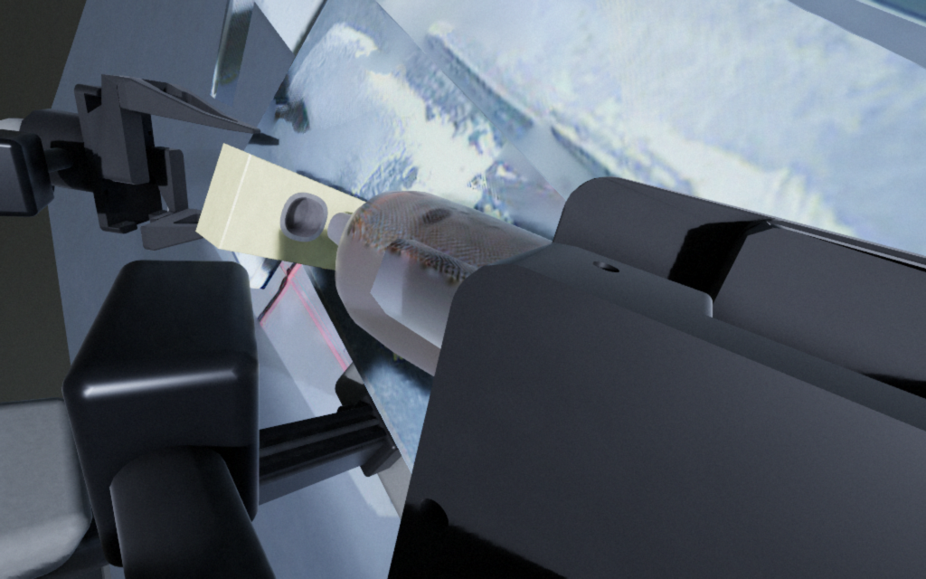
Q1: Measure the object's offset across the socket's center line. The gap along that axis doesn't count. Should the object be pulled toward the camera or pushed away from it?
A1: pulled
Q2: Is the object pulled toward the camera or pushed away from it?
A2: pushed
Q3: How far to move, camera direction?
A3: 10.6 mm toward the camera.
